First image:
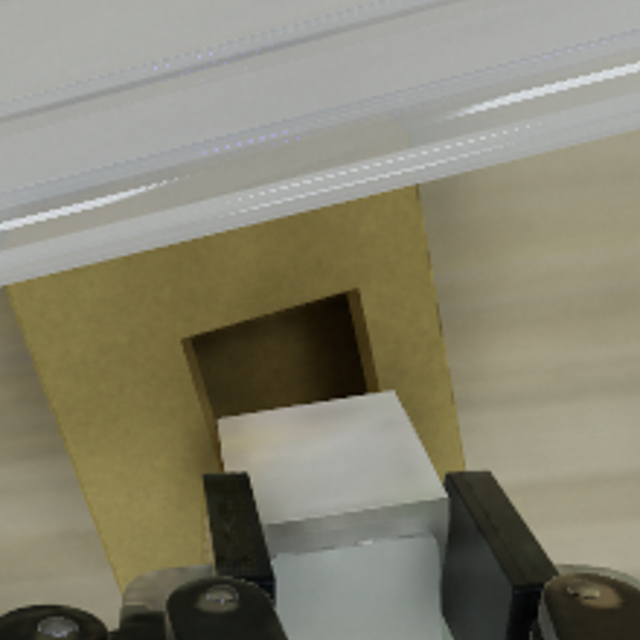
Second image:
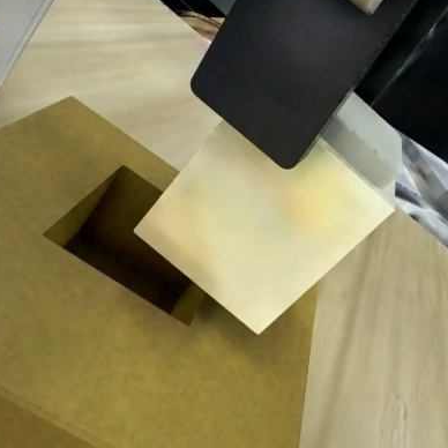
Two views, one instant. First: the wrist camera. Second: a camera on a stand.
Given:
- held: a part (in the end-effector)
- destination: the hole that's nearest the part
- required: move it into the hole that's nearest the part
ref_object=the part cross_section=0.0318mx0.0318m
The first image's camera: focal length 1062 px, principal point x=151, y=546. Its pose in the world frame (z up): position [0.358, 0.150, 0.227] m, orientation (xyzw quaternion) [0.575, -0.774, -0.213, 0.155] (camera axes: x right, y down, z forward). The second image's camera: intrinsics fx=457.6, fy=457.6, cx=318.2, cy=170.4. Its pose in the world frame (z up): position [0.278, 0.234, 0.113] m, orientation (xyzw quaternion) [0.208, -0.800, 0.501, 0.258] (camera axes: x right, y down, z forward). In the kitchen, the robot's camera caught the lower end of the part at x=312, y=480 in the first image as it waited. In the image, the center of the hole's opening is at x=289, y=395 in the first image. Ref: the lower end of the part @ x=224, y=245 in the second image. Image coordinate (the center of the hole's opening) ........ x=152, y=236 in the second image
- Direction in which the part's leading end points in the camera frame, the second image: [-0.65, 0.68, 0.35]

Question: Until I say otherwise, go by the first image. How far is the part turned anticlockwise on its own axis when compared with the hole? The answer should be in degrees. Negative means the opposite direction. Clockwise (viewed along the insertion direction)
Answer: -7

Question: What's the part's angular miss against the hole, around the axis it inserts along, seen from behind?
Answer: 7 degrees clockwise
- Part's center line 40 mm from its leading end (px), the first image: x=350, y=605

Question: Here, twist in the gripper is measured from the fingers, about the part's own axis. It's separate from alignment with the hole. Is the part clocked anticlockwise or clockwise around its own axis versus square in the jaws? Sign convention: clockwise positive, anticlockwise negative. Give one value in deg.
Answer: -8
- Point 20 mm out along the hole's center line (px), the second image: x=198, y=175

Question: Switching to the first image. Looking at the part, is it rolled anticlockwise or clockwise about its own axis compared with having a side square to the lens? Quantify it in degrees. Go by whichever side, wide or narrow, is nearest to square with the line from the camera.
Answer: Clockwise, 9°

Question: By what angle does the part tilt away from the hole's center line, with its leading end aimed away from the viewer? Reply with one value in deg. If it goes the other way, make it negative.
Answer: -2

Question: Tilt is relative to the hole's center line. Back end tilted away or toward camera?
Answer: away
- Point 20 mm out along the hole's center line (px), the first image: x=301, y=441

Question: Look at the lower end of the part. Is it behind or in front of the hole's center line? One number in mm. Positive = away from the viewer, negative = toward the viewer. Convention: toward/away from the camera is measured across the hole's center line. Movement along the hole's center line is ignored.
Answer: 14.0

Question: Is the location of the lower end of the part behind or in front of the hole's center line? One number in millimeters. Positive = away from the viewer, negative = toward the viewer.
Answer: 14.0
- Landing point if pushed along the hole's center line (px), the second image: x=204, y=269
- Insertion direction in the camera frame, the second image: [-0.62, 0.69, 0.37]
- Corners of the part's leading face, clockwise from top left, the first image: x=216, y=418, x=394, y=389, x=402, y=539, x=238, y=563
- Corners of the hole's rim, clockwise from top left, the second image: x=41, y=234, x=123, y=164, x=230, y=237, x=189, y=326

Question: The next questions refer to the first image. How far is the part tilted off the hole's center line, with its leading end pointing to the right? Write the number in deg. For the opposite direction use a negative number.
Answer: -1
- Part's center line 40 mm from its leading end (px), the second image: x=343, y=119
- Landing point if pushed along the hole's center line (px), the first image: x=307, y=460

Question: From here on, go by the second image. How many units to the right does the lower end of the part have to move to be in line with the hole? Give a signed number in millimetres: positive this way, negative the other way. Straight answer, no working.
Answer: -13.9

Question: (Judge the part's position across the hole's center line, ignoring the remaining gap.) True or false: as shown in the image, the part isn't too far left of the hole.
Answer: True
